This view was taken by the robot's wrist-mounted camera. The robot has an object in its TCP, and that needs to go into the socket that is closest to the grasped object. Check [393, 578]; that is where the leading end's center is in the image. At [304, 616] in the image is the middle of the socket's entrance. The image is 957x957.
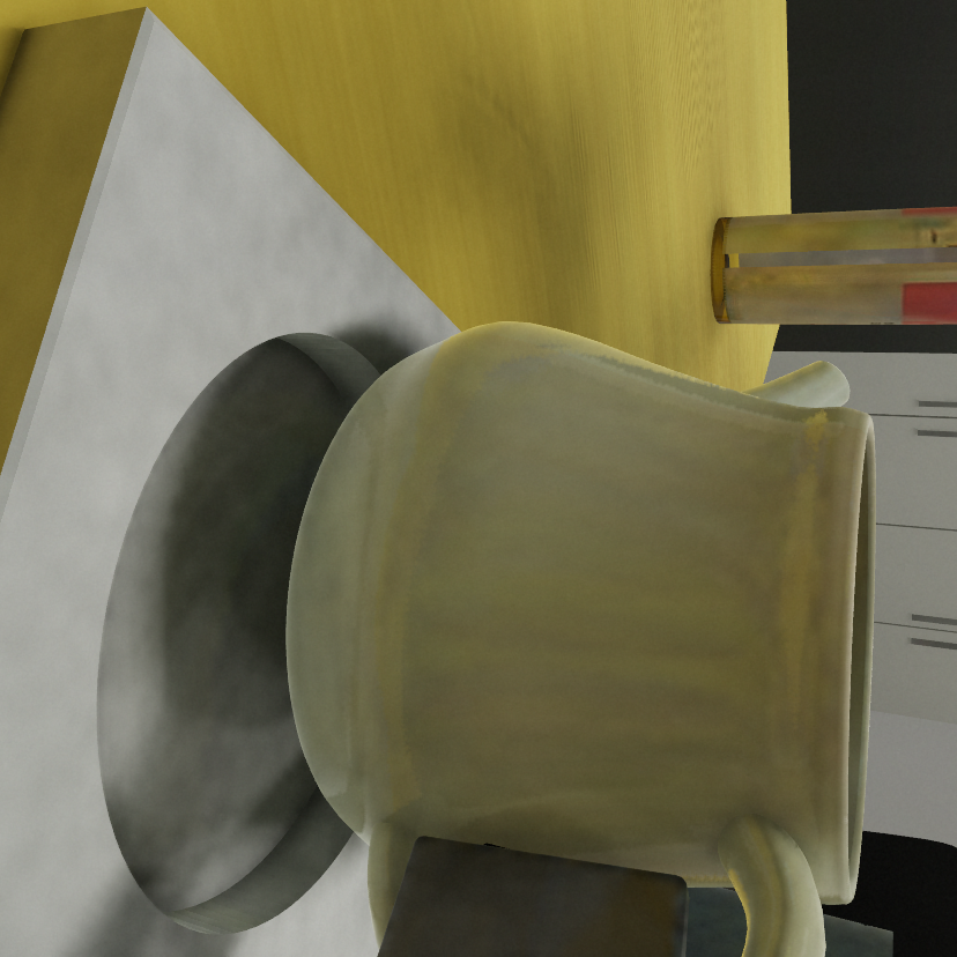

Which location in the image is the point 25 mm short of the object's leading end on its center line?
[535, 599]
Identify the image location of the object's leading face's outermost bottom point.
[361, 790]
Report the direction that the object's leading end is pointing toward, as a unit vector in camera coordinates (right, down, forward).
[-0.88, -0.02, 0.47]
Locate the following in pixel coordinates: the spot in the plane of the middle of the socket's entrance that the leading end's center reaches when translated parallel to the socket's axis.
[378, 576]
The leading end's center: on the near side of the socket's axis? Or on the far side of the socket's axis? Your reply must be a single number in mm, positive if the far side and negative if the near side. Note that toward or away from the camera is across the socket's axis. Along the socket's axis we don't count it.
21.6
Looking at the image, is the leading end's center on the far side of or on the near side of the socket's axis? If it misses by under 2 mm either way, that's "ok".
Far side
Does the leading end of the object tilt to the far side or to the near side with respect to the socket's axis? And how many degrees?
Far side, 1.0 deg
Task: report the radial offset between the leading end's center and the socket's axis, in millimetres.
22.9 mm
